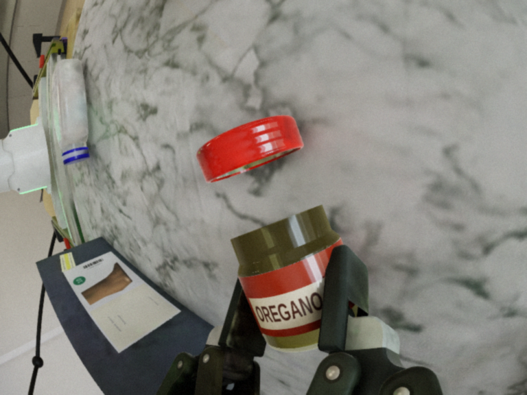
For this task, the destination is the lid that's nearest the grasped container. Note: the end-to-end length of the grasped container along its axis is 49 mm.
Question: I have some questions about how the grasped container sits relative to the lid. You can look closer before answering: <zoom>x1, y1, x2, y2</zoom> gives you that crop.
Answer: <zoom>110, 70, 400, 360</zoom>
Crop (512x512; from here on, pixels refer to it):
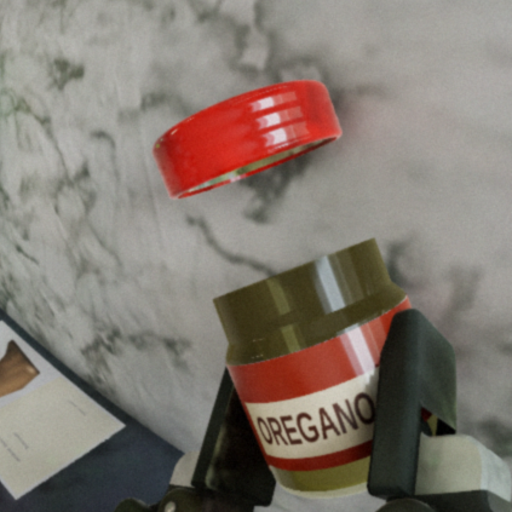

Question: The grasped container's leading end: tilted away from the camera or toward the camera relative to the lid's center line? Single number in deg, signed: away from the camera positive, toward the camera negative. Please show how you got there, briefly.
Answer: If it were straight, the grasped container would be seen about 100° from end-on
It's seen about 89° from end-on
Its back end leans 100 - 89 = 11° toward the camera, so its leading end points away from the camera
=> +11
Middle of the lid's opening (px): (257,167)
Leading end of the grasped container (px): (293,268)
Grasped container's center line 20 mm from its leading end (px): (323,348)
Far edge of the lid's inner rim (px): (258,172)
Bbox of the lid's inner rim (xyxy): [177, 136, 336, 197]
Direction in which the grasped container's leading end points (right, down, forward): [-0.35, -0.93, 0.13]
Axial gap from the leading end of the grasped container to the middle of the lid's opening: 25.1 mm
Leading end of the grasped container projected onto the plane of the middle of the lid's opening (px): (254,167)
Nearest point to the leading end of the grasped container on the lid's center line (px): (294,265)
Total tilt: 11 deg
